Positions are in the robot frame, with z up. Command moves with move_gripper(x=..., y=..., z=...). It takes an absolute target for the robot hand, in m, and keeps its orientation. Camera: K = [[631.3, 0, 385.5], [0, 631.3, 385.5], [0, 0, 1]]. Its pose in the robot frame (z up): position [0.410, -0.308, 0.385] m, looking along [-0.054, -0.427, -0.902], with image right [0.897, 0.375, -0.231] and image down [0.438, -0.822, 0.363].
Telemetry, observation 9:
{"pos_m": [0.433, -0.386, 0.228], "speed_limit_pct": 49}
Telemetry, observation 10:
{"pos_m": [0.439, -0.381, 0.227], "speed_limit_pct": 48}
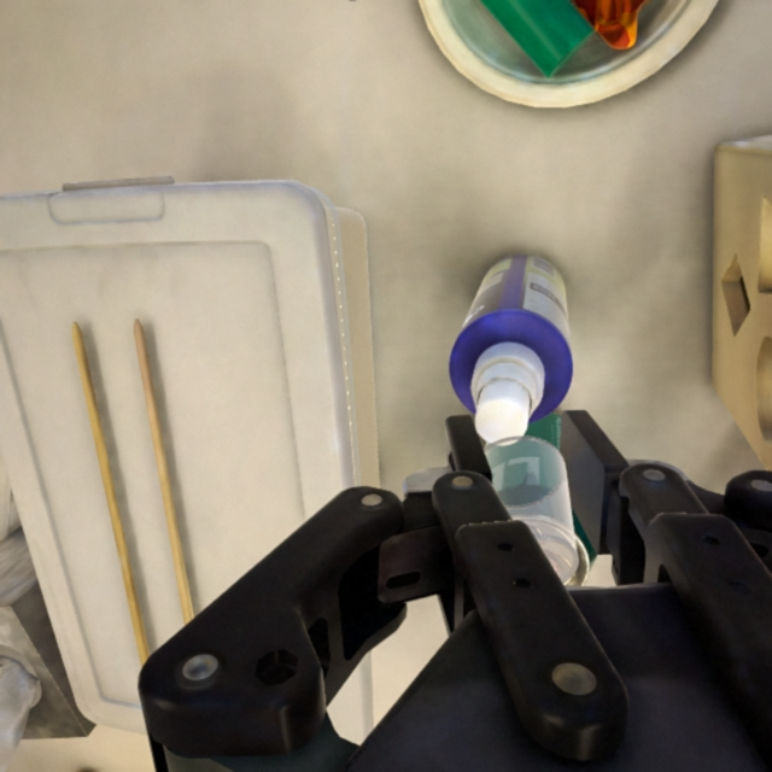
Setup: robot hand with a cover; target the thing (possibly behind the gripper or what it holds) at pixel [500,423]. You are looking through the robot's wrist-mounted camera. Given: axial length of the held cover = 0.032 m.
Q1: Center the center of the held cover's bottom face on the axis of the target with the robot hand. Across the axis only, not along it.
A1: move_gripper(x=0.435, y=-0.389, z=0.227)
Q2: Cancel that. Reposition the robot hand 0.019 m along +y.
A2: move_gripper(x=0.439, y=-0.362, z=0.227)
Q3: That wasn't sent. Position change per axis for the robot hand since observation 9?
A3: [0.006, 0.005, -0.001]
